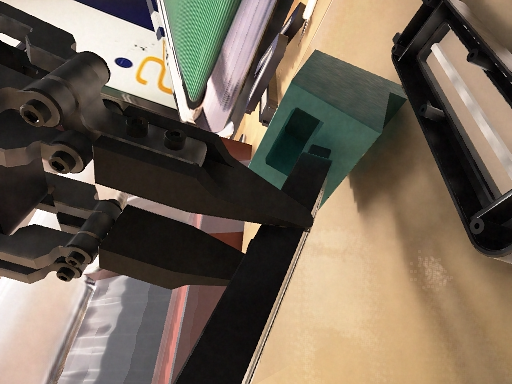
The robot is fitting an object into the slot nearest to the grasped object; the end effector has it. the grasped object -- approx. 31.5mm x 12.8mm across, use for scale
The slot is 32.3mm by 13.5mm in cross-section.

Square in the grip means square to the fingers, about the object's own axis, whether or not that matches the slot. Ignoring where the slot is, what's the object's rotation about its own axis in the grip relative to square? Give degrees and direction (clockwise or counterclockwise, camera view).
11.4° counterclockwise

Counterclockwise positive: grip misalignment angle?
+11.4°

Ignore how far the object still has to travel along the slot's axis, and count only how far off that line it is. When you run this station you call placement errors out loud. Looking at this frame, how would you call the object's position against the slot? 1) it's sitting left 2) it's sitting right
2

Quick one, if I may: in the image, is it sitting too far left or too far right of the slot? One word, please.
right

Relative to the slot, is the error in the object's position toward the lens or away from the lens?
Away from the lens

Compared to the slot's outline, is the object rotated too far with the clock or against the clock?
against

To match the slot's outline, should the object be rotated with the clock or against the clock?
with
